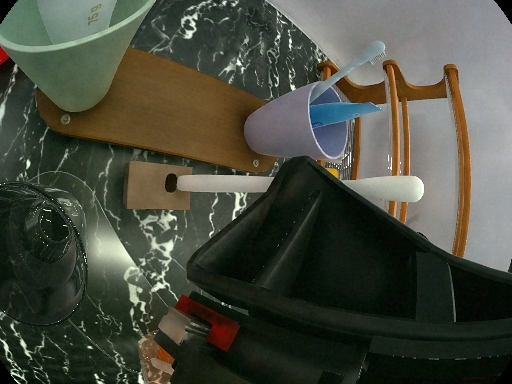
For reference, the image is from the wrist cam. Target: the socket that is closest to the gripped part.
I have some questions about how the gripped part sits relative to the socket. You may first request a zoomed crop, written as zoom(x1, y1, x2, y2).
zoom(140, 120, 240, 220)
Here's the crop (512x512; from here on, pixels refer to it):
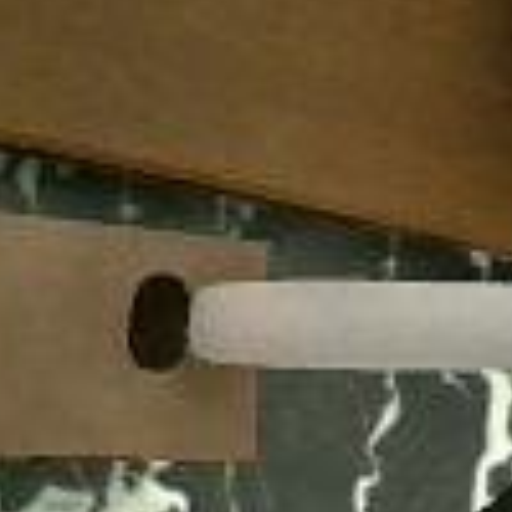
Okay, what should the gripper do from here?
Swing the gripped part's tail end 12.0 deg toward the viewer, pivoting on its leading end. Shift the gripped part 6.7 mm toward the viewer. Then slide it straight in.
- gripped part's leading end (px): (195, 322)
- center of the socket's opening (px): (159, 322)
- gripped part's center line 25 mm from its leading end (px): (275, 323)
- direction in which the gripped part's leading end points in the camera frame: [-0.80, -0.04, 0.60]
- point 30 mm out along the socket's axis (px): (218, 326)
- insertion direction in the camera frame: [-0.65, -0.06, 0.76]
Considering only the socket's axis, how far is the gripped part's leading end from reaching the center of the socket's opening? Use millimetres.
Can't tell exactly at this size: about 0 to 9 mm. A closer look would settle it.
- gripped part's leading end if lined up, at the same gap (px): (160, 322)
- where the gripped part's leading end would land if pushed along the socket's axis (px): (194, 322)
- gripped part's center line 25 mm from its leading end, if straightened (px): (246, 326)
